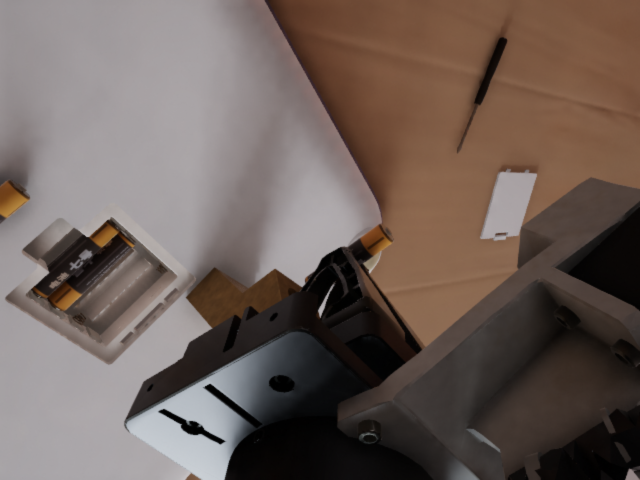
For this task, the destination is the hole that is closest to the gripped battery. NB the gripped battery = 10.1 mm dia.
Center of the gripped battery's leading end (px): (311, 287)
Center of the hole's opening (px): (295, 297)
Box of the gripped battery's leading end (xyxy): [304, 277, 318, 296]
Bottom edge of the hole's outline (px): (302, 307)
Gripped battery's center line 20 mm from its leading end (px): (345, 262)
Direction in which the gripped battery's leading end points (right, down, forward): [-0.76, 0.57, 0.30]
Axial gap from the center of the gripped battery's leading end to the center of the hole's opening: 8.1 mm
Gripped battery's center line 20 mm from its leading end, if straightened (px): (344, 262)
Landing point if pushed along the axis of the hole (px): (298, 296)
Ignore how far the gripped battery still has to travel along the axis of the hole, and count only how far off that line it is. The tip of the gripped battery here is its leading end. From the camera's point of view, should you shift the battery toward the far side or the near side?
The near side
